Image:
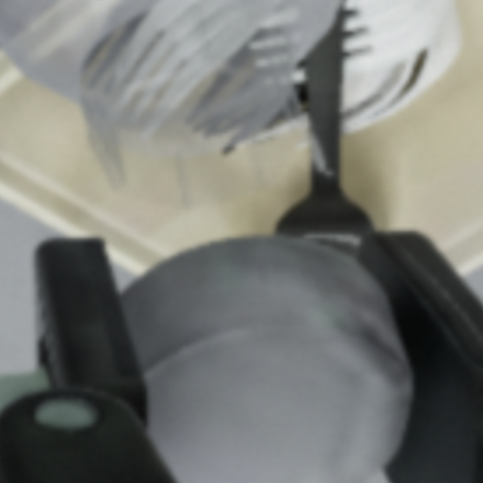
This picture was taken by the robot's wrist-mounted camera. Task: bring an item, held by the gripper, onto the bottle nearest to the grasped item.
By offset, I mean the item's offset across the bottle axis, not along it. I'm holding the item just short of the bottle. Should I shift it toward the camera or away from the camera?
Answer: I should shift it toward the camera.
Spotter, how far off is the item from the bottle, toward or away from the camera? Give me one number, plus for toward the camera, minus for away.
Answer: -3.2 mm
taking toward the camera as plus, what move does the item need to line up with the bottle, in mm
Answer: +3.2 mm
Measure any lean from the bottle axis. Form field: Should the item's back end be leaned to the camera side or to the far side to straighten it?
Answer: The back end should be leaned 5° to the far side.
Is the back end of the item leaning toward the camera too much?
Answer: Yes
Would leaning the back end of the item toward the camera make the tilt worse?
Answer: Yes
